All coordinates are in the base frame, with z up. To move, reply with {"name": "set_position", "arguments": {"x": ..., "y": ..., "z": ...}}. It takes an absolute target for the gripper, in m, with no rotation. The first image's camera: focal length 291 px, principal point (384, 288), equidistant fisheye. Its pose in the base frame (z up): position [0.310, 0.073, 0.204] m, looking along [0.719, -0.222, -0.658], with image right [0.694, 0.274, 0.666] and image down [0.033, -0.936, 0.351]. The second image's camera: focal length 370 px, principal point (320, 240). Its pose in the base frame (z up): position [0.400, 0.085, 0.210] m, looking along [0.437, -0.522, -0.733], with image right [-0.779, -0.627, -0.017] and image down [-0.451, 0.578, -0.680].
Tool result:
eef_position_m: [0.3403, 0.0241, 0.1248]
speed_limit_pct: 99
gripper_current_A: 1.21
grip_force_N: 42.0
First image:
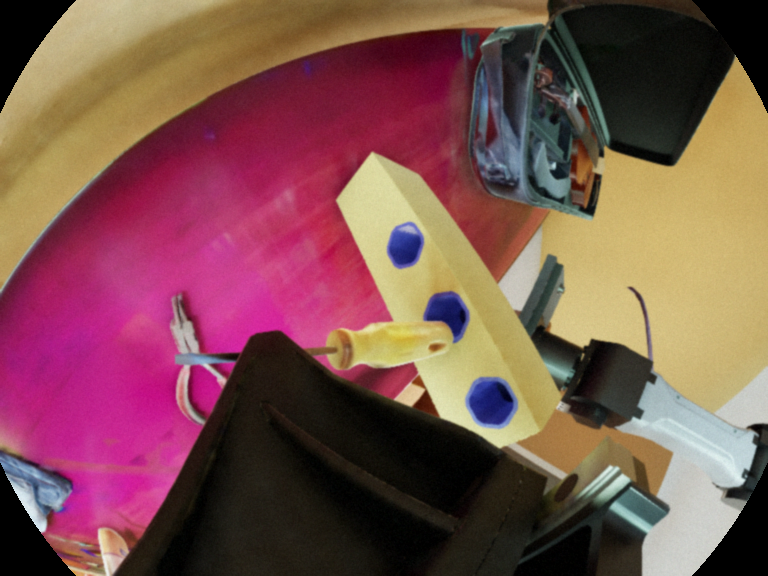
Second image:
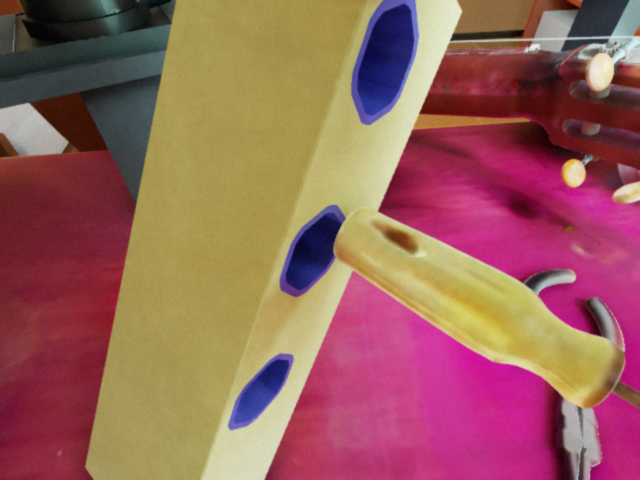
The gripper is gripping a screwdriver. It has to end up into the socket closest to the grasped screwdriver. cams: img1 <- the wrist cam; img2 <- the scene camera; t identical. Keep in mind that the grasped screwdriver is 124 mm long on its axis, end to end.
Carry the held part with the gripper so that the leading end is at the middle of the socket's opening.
{"name": "set_position", "arguments": {"x": 0.3453, "y": 0.0333, "z": 0.1206}}

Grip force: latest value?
42.0 N
